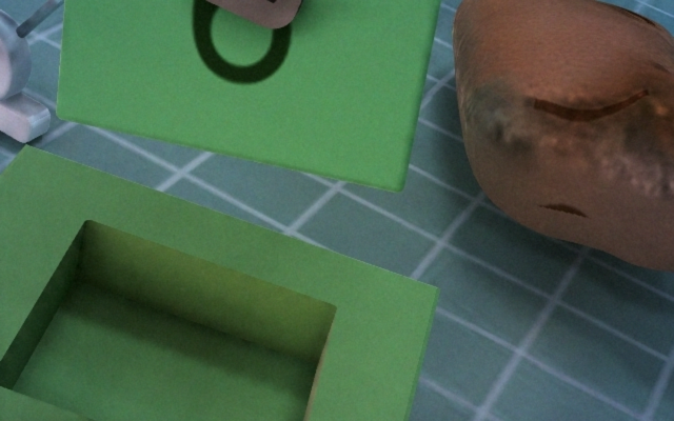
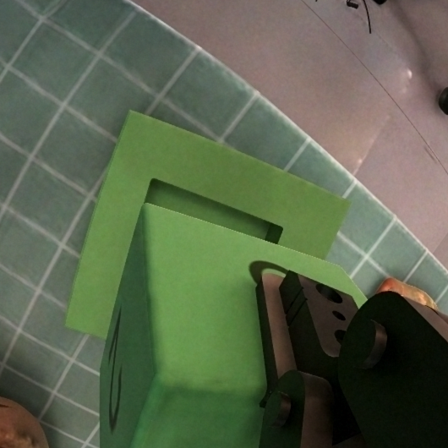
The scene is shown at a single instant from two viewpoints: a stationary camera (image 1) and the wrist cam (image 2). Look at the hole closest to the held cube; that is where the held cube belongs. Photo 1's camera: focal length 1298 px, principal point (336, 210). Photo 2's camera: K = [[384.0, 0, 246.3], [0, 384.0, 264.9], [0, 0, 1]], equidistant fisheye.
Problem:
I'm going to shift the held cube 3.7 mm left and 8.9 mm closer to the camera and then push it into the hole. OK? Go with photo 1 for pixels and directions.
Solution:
Not yet. That move goes the wrong way. Tilt the held cube's tail end 6° right and 11° closer to the camera, pivoting on its leading end. Move the held cube 3.7 mm left and 8.9 mm farther from the camera. Then push it straight in.
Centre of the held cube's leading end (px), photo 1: (256, 106)
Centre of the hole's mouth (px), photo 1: (179, 341)
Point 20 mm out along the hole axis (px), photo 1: (194, 284)
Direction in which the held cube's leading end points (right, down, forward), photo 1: [-0.16, 0.90, 0.39]
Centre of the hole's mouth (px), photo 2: (198, 265)
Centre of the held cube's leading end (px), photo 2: (216, 318)
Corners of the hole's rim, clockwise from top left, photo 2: (152, 177), (288, 228), (239, 338), (110, 301)
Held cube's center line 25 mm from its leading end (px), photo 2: (232, 371)
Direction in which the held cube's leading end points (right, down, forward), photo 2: [-0.26, -0.53, 0.81]
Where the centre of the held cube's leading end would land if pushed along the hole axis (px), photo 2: (195, 248)
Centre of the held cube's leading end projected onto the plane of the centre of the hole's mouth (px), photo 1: (187, 367)
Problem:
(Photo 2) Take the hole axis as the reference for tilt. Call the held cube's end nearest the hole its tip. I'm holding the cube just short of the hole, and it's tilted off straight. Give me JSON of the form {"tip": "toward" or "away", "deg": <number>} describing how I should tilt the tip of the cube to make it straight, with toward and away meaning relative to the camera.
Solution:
{"tip": "away", "deg": 13}
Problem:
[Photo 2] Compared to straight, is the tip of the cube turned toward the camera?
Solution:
Yes
